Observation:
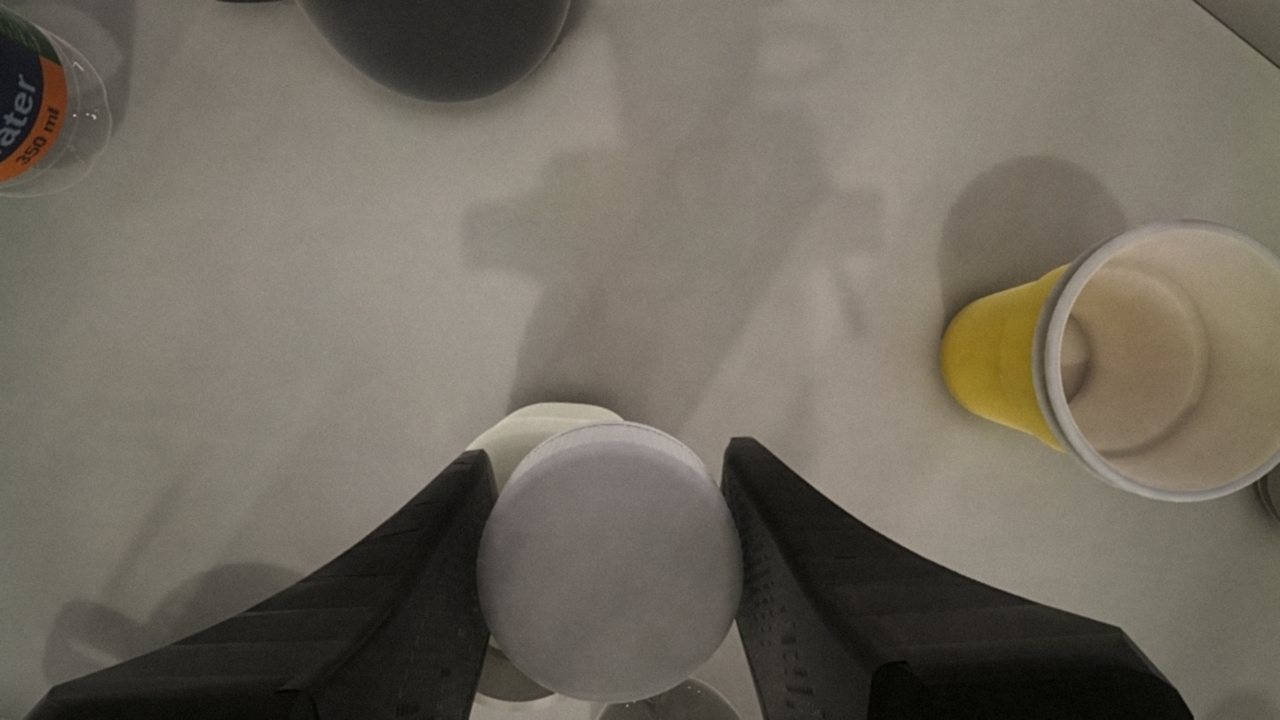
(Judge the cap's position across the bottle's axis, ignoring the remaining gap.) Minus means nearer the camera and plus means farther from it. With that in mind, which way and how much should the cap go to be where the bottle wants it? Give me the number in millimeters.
+16.8 mm

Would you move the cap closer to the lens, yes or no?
No

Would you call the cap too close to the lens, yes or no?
Yes

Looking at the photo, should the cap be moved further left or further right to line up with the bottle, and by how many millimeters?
Further left, 12.9 mm

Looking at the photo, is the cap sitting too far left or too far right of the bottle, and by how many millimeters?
Too far right, 12.9 mm

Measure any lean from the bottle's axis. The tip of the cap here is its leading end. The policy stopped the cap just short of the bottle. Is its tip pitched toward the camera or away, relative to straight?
Its tip is pitched toward the camera.

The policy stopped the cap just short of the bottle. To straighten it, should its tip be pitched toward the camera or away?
Its tip should be pitched away from the camera.

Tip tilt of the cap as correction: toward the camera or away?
As correction, the tip should be tilted 3.6° away from the camera.
